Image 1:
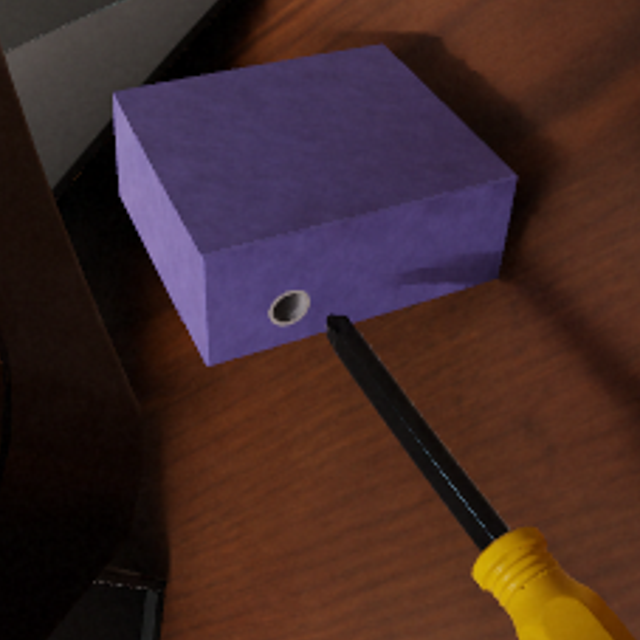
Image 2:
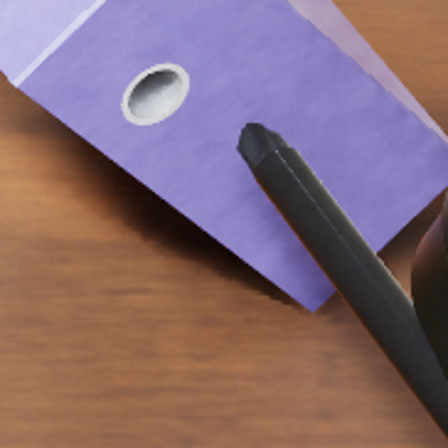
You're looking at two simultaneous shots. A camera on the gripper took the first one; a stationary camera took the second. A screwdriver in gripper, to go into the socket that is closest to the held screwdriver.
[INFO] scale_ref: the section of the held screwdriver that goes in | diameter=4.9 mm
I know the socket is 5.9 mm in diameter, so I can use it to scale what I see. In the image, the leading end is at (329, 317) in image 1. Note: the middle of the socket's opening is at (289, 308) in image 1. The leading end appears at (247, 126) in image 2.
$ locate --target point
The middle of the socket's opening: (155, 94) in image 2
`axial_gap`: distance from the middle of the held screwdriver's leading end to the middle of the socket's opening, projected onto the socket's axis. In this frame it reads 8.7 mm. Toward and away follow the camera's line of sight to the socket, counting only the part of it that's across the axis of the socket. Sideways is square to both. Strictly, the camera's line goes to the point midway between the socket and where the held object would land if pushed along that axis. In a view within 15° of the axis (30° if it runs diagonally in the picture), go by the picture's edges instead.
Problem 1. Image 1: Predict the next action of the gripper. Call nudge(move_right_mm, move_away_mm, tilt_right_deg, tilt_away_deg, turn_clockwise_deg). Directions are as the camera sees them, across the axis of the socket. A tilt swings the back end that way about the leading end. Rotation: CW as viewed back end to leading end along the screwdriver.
nudge(-4.4, 3.0, -1, -2, 0)

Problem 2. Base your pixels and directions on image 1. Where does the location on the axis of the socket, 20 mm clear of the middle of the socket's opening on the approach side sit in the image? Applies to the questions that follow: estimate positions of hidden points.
(345, 392)

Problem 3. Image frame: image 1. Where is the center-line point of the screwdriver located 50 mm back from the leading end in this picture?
(516, 567)

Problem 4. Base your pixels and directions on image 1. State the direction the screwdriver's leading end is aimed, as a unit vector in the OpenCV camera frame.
[-0.59, -0.57, 0.58]

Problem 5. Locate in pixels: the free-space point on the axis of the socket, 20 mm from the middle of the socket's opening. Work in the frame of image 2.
(254, 221)

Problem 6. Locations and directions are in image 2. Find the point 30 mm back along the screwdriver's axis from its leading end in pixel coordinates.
(403, 334)

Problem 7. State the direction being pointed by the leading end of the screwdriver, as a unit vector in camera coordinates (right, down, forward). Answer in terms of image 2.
[-0.46, -0.65, 0.61]

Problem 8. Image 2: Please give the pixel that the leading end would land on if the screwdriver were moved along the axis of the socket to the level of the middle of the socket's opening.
(204, 73)

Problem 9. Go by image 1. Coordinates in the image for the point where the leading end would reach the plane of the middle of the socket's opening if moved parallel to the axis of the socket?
(305, 282)
